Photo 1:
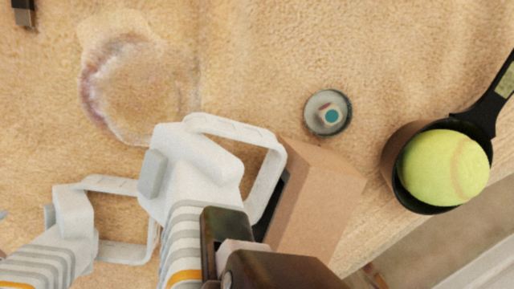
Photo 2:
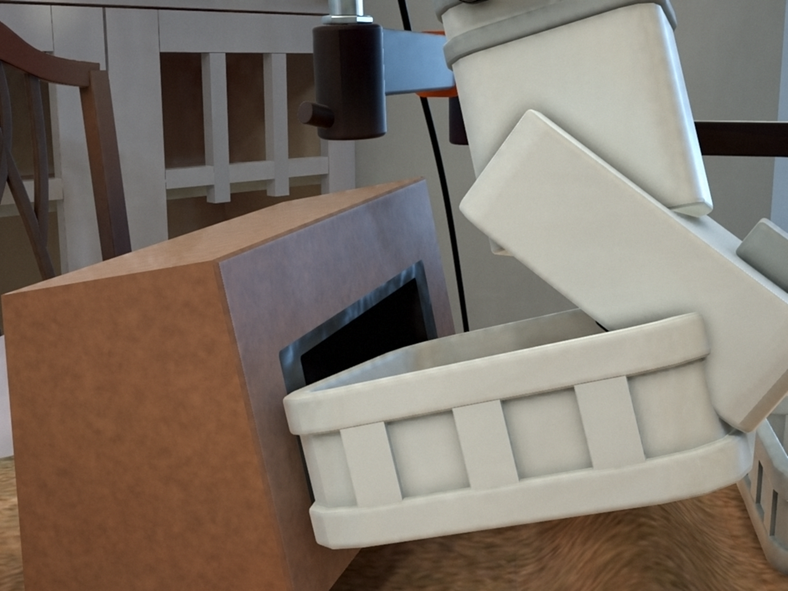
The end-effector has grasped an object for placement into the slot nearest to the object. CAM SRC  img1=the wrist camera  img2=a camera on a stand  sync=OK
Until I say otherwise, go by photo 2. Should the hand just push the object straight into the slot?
Not yet. Swing the object's back end 5° down in the image, pivoting on its leading end. Roll it 7° counterclockwise, as seen from its back end. Move the object 13 mm up in the image and 27 mm away from the camera. Then slide it straight in.
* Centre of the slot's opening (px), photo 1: [262, 218]
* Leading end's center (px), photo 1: [268, 181]
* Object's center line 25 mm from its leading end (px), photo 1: [239, 176]
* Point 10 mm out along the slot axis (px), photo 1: [251, 216]
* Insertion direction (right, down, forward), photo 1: [0.92, 0.24, 0.31]
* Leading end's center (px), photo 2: [356, 435]
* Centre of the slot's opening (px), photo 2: [378, 372]
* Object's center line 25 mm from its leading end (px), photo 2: [472, 413]
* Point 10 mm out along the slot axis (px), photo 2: [419, 367]
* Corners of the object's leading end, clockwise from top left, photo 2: [275, 398], [392, 349], [419, 463], [310, 545]
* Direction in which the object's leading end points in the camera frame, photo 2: [-0.91, 0.21, 0.35]
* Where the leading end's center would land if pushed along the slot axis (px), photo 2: [337, 436]
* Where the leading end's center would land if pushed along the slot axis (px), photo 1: [272, 182]
